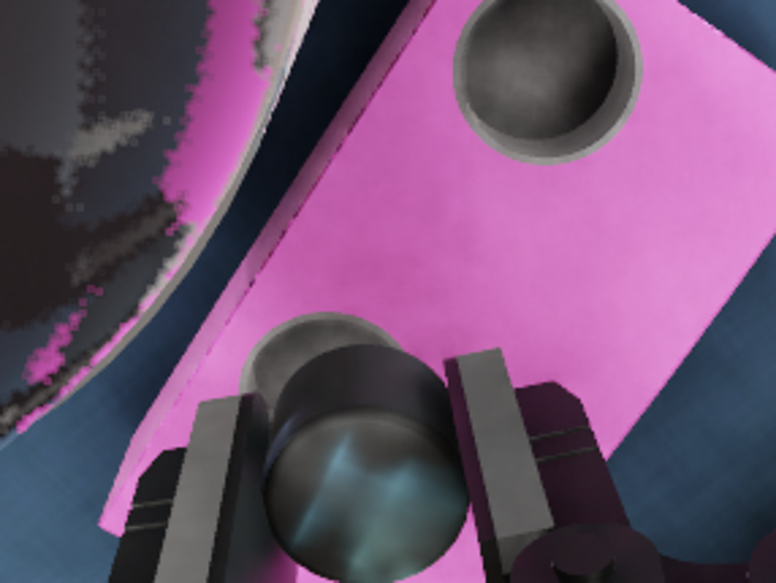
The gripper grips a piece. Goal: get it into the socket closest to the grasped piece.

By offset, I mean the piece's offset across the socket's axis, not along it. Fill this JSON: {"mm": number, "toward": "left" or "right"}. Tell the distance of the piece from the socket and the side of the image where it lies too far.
{"mm": 5.0, "toward": "right"}

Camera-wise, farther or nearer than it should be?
Nearer
